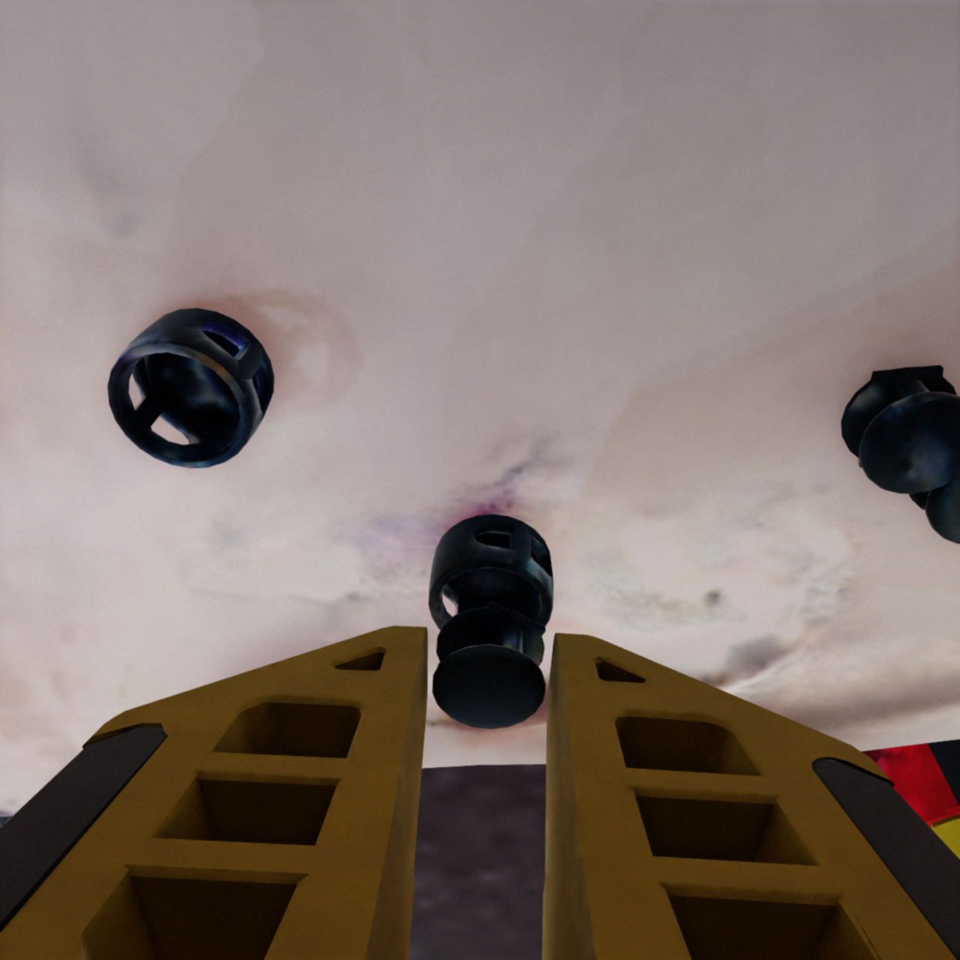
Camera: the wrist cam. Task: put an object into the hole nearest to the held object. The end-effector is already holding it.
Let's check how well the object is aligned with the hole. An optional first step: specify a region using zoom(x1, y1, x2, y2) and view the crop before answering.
zoom(370, 570, 600, 800)
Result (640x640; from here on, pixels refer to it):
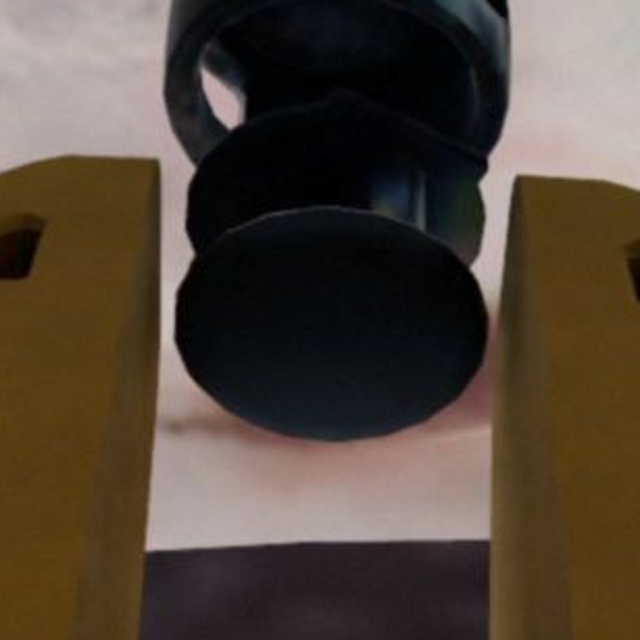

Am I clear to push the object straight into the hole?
Yes. It's lined up and straight, so guide it straight in.
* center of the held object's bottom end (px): [335, 208]
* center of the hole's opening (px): [334, 108]
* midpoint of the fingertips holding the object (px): [332, 236]
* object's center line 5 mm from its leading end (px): [331, 295]
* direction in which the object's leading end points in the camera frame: [0.04, -0.57, 0.82]
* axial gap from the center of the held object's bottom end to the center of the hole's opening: 6.4 mm
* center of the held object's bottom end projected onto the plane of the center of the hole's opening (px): [340, 108]
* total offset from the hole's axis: 0.2 mm
